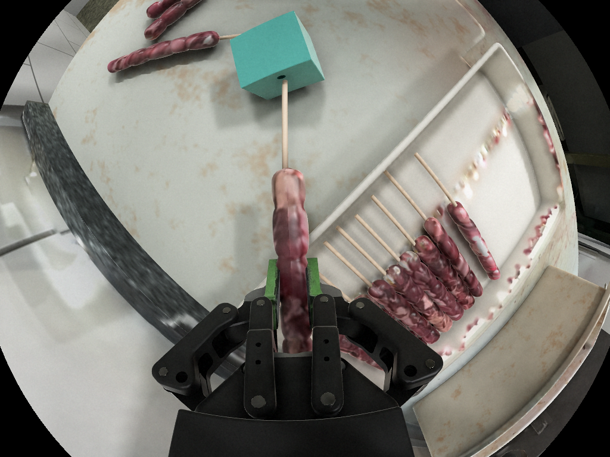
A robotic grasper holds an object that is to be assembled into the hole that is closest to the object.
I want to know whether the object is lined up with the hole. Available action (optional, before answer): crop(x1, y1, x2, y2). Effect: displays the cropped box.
crop(230, 40, 330, 140)
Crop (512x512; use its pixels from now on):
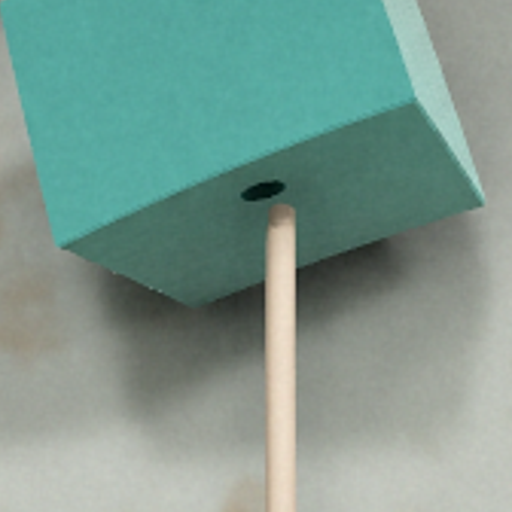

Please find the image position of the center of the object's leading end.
(280, 209)

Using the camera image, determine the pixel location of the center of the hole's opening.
(263, 191)

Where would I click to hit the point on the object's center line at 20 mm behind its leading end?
(283, 317)

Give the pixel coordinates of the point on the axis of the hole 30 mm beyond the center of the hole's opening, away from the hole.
(313, 365)

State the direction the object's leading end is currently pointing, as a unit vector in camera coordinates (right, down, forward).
[-0.05, -1.00, -0.04]

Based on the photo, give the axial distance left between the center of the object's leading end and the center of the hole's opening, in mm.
2.9 mm

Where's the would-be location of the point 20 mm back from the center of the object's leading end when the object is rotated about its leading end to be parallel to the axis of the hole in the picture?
(313, 323)

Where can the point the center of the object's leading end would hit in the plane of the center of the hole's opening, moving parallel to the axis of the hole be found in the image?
(276, 193)

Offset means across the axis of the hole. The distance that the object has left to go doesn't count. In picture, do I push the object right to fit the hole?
No

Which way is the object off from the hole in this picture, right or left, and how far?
Right, 1.8 mm

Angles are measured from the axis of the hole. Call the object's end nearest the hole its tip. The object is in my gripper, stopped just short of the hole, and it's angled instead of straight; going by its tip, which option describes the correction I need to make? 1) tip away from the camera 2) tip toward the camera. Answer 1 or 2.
2

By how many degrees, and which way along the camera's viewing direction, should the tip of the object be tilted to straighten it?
12° toward the camera

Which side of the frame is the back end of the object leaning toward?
Left

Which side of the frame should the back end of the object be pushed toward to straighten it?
Right

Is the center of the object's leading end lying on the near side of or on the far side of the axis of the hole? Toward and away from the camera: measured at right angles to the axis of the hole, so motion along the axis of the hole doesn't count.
Far side

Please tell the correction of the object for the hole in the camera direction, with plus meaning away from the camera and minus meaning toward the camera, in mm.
-2.1 mm
